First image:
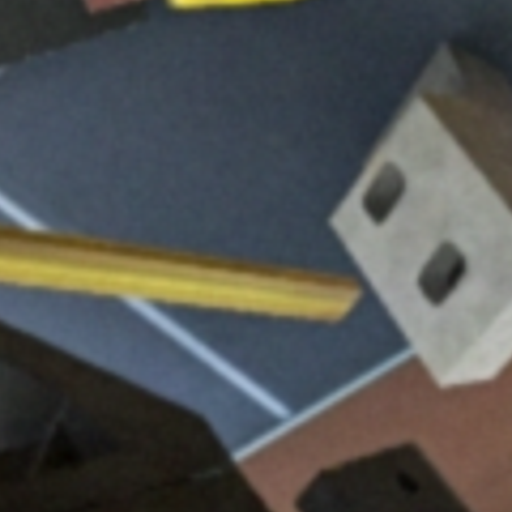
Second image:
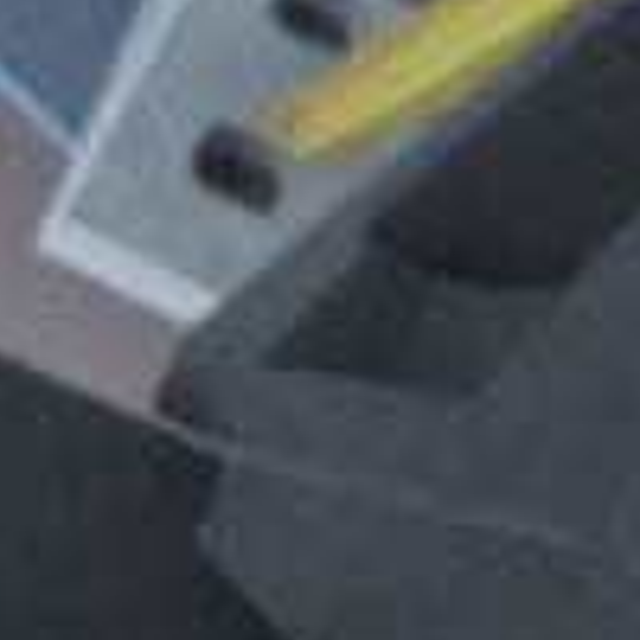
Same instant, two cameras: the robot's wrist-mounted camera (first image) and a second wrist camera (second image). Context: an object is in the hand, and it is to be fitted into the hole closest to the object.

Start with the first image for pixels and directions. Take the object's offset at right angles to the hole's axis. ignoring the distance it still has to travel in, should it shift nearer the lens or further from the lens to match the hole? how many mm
further from the lens, 2.3 mm

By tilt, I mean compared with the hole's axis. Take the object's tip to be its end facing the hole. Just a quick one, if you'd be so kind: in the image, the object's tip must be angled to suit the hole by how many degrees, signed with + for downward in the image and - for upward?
-9°

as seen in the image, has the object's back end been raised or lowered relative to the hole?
it's been raised.

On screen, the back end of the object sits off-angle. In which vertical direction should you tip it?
Down

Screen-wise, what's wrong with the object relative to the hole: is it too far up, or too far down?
It's too far down on the screen.
